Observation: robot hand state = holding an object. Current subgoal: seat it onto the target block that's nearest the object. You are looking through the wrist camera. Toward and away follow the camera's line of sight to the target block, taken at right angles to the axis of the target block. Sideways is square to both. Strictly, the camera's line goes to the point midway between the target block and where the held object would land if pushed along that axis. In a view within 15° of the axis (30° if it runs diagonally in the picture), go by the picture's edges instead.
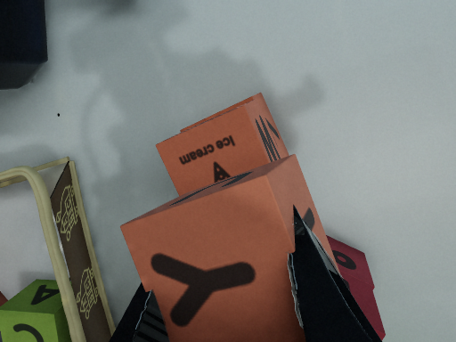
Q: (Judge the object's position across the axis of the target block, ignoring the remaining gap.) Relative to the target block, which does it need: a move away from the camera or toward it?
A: toward
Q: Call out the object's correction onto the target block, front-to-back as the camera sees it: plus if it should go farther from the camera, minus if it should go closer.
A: -2 mm
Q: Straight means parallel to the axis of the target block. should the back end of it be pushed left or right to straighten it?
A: right
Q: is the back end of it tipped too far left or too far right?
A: left
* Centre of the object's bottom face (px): (259, 231)
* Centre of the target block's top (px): (218, 171)
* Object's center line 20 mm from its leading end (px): (245, 248)
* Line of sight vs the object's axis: 22 deg
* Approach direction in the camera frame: [0.19, -0.24, 0.95]
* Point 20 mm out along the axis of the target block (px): (209, 182)
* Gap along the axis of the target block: 37 mm
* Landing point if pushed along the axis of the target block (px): (268, 202)
